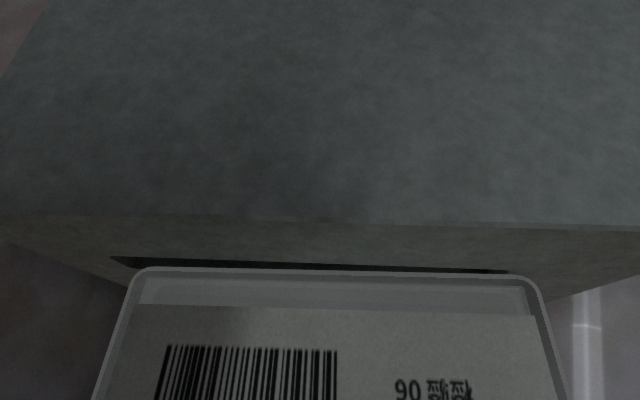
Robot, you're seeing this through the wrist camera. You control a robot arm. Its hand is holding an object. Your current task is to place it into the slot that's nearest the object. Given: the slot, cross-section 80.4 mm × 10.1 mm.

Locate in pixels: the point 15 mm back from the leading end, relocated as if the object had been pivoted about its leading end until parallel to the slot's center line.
[327, 353]
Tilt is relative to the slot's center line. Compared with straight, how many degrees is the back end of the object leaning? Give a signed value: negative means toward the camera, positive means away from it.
-5°
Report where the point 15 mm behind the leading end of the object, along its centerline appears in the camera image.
[327, 353]
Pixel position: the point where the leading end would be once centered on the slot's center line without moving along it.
[303, 273]
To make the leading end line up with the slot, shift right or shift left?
Left
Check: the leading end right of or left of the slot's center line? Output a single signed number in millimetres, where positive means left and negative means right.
-6
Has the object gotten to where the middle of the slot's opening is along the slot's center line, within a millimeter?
Yes
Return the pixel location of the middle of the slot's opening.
[303, 269]
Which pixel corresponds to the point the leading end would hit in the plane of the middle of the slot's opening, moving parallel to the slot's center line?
[330, 269]
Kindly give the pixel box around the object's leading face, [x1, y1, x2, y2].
[139, 261, 533, 286]
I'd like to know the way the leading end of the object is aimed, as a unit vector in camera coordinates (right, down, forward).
[0.04, -0.85, 0.52]
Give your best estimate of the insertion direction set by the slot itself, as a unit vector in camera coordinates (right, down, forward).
[0.05, -0.90, 0.44]
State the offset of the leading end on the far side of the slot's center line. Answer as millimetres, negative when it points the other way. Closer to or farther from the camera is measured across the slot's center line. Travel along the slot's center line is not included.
-1
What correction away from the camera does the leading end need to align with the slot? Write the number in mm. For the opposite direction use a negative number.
+1
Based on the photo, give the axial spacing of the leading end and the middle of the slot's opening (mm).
1 mm
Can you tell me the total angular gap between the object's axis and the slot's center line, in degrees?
5 deg
